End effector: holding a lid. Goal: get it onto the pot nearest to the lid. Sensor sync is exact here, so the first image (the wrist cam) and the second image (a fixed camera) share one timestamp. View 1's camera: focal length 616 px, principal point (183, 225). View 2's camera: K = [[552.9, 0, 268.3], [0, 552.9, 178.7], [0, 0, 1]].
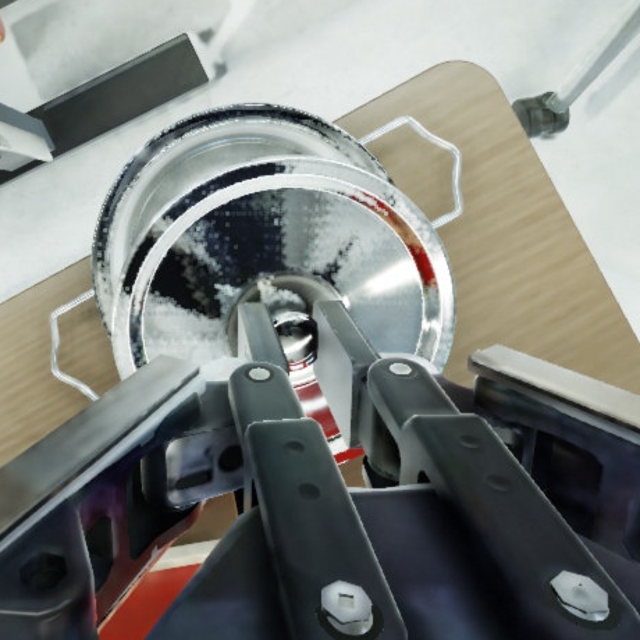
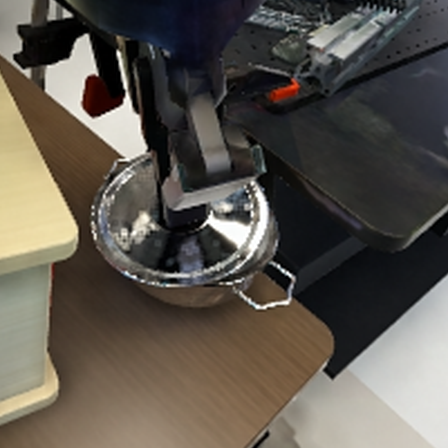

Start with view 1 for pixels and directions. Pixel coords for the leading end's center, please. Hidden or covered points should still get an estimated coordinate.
(283, 324)

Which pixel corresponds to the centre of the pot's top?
(251, 265)

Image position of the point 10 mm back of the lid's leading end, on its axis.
(290, 340)

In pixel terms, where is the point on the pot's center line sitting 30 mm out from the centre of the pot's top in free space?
(256, 276)

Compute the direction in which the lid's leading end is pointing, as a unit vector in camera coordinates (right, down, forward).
[-0.04, -0.27, 0.96]

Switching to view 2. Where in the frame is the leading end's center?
(181, 212)

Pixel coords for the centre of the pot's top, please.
(198, 218)

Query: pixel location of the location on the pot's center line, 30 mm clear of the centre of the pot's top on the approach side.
(208, 180)

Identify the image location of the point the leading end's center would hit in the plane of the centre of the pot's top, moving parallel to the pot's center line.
(177, 230)

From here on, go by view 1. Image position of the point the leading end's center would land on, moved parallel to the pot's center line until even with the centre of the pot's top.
(278, 315)

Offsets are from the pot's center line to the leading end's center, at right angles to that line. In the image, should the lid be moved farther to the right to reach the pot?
No

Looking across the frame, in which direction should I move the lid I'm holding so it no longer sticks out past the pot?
To the left.

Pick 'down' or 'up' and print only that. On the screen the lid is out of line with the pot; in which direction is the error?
down

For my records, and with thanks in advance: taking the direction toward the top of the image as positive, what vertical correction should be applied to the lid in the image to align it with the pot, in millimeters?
+15 mm

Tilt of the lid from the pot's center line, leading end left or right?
left

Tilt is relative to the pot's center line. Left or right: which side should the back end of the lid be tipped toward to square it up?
Left

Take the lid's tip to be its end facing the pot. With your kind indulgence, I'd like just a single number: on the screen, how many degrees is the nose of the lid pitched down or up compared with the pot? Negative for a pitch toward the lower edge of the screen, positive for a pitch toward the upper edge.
+14°

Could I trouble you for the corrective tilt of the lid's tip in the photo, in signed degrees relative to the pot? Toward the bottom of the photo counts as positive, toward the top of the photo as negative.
+14°

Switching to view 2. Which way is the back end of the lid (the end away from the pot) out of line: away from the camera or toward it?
Toward it

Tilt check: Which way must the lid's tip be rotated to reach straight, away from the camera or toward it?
The tip must be rotated 11° toward the camera.
